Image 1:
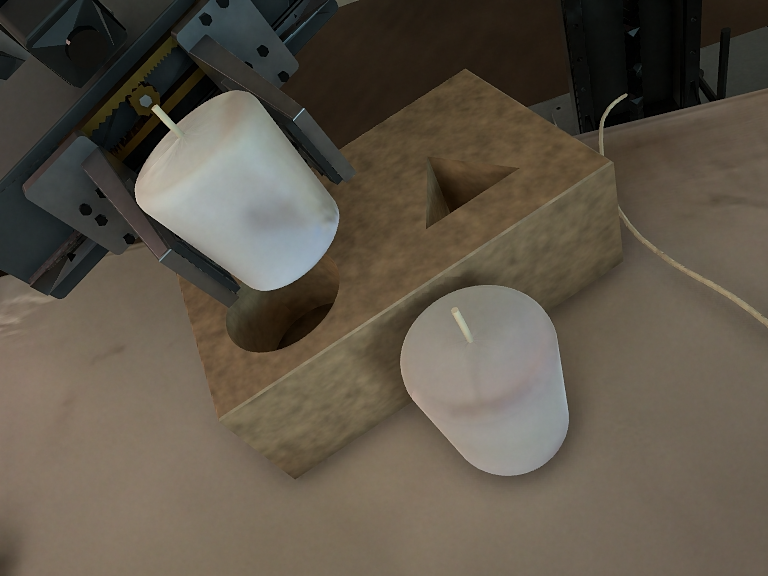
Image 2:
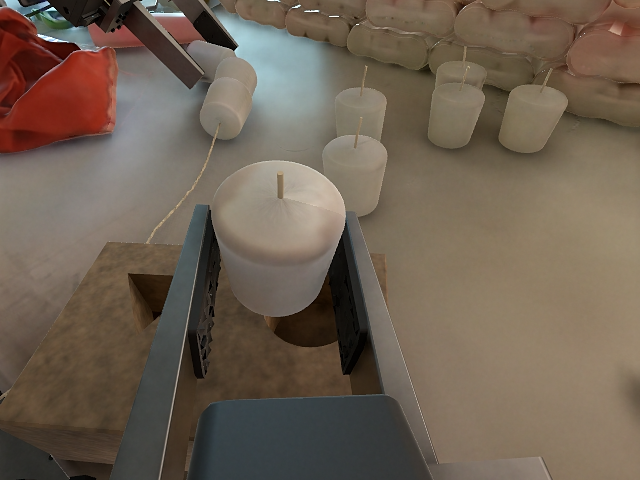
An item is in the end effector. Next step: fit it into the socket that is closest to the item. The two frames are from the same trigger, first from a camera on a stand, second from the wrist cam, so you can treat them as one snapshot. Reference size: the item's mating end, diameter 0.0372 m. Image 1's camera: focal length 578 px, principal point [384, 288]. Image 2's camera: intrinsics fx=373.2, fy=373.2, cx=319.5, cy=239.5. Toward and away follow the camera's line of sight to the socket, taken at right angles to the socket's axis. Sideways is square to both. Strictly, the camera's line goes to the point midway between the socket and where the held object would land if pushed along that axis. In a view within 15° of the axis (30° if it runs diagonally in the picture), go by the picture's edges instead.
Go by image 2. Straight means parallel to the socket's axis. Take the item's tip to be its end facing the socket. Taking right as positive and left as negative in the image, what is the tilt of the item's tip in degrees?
-7°

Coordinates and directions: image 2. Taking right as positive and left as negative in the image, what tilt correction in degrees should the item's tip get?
7°

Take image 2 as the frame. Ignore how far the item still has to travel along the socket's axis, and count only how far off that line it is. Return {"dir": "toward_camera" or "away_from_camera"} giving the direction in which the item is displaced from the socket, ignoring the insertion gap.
{"dir": "away_from_camera"}

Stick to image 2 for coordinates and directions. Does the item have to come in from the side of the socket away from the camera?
Yes

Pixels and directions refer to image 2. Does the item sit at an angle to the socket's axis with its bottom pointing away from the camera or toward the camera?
away
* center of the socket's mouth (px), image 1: [281, 297]
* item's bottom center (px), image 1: [293, 244]
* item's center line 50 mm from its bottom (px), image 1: [154, 109]
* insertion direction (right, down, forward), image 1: [0.36, 0.60, 0.72]
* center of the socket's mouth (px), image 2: [312, 302]
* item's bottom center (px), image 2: [276, 276]
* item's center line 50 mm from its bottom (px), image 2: [281, 174]
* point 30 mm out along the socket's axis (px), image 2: [307, 250]
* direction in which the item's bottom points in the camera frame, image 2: [-0.12, 0.60, 0.79]
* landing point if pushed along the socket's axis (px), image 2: [281, 299]
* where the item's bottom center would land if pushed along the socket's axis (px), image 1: [316, 276]
